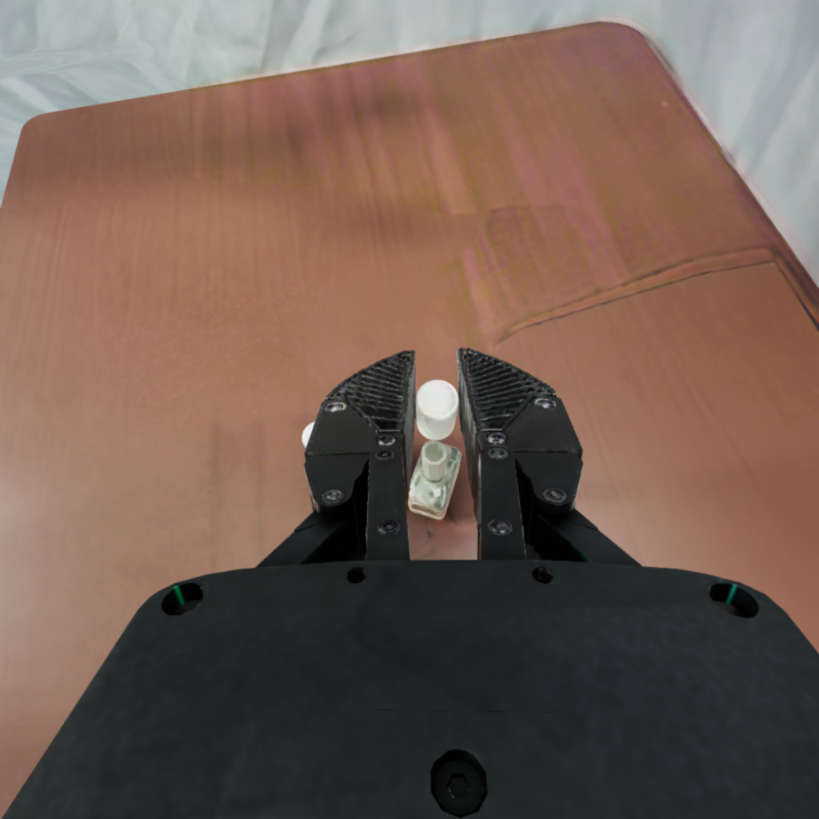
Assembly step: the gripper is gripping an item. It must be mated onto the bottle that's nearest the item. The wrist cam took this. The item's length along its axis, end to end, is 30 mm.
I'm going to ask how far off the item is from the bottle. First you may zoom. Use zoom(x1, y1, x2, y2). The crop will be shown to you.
zoom(350, 360, 480, 490)
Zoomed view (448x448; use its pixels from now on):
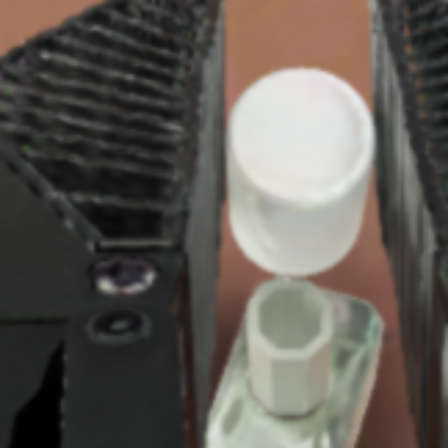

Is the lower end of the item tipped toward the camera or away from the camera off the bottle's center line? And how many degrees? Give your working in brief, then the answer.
If it were straight, the item would be seen about 23° from end-on
It's seen about 16° from end-on
Its tail end leans 23 - 16 = 7° toward the camera, so its lower end points away from the camera
Final answer: 7° away

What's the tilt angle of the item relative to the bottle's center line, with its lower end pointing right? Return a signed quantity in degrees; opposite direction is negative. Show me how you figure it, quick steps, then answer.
Lower end at (295, 212)
30 mm back along its center line: (300, 134)
If it were straight, that would be at (296, 101)
The difference has a component of 4.2 px right
At about 9.5 px/mm, that's 4.2 / 9.5 = 0.4 mm
Its tail end leans asin(0.4 / 30) = 1° that way, so its lower end points left
Final answer: -1

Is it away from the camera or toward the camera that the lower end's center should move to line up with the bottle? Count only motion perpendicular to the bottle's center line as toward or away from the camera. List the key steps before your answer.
Lower end at (295, 212), bottle at (290, 318)
Gap along the axis ≈ 23.4 mm
Pushed straight on, it lands at (295, 279)
Its miss has a component of 38.9 px away from the camera
Scale that way ≈ 6.92 px/mm
Offset = 38.9 / 6.92 = 5.6 mm
Final answer: Toward

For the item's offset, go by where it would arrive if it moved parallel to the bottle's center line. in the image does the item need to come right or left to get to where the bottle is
left

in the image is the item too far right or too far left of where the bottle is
too far right

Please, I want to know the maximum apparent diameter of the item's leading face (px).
132

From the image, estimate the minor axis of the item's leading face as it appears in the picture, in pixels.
125

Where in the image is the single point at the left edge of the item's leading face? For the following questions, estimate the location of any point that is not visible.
(229, 211)

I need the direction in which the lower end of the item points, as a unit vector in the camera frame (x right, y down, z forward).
[0.04, 0.30, 0.95]

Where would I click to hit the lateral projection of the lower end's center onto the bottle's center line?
(290, 254)
